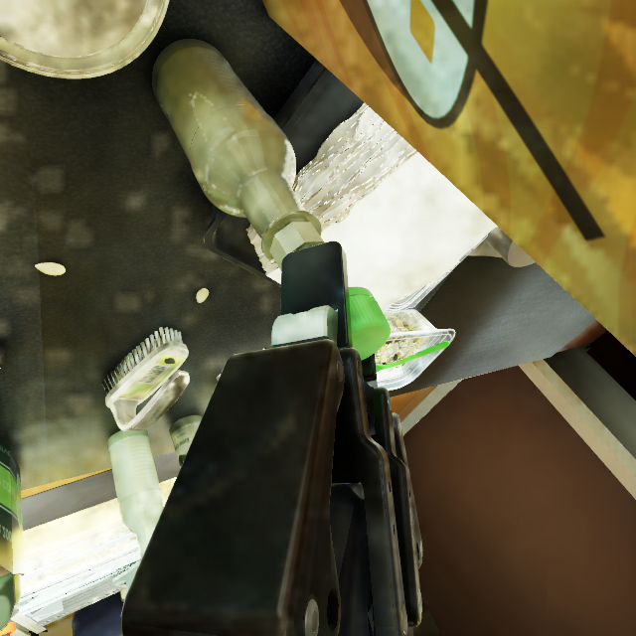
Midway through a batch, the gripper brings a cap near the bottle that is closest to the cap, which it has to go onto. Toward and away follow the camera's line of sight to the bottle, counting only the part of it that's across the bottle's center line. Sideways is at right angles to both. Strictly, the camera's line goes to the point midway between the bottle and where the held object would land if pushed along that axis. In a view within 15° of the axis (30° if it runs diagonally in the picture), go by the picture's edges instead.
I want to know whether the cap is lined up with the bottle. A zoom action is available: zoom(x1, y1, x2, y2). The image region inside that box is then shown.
zoom(230, 210, 380, 360)
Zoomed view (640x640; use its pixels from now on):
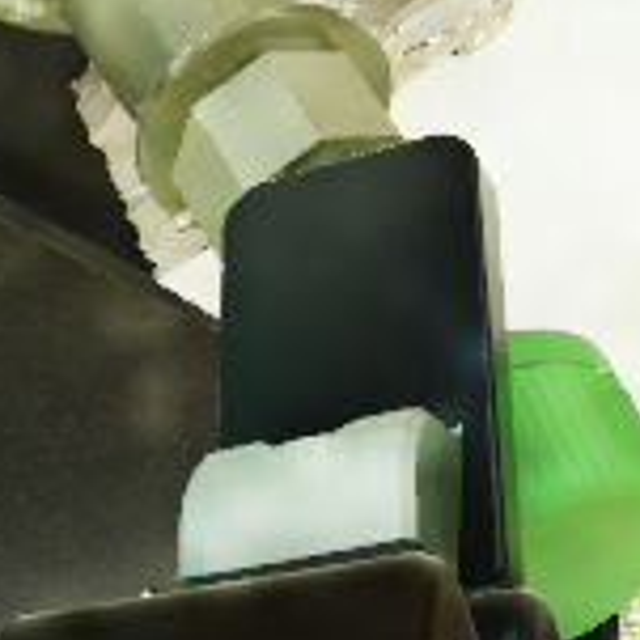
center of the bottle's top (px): [330, 223]
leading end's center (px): [467, 432]
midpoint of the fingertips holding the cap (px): [432, 285]
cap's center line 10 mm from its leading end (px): [514, 528]
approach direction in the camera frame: [-0.43, -0.73, 0.52]
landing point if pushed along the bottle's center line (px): [336, 226]
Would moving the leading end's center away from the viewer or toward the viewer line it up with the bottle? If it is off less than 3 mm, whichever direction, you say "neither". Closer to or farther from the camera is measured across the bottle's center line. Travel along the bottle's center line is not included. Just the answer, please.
neither
